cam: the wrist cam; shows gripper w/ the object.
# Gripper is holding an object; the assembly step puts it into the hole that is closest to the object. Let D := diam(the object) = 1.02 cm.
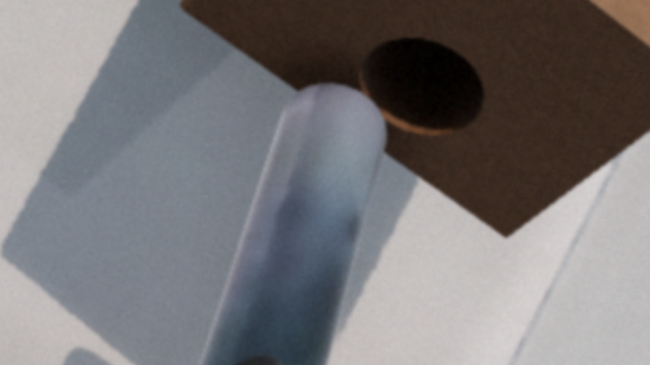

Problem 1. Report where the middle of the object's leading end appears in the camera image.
(336, 121)

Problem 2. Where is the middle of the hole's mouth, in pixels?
(421, 87)

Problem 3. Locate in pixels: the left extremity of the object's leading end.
(285, 104)

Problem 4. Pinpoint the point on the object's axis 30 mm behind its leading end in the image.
(272, 336)

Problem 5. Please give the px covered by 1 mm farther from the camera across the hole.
7.7

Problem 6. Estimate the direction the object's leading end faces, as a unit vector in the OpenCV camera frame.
[0.14, -0.69, 0.71]

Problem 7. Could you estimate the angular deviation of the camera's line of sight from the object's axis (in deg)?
40°

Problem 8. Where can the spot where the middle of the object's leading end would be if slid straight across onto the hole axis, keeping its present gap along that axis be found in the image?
(415, 104)

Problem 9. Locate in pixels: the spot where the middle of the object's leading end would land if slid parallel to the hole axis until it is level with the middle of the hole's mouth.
(342, 104)

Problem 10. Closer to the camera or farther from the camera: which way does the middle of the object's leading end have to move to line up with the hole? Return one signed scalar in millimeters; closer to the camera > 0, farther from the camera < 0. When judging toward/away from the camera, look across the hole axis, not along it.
5.7

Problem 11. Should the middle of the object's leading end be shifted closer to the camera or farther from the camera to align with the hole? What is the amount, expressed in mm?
closer, 5.7 mm

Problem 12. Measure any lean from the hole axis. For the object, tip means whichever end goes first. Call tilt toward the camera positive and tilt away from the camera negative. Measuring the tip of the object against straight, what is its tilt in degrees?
-6°

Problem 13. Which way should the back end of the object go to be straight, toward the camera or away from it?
Away from the camera, by 6°.

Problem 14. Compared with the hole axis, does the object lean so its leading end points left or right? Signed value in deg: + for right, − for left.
-2

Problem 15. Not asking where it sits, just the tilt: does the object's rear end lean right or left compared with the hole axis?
right
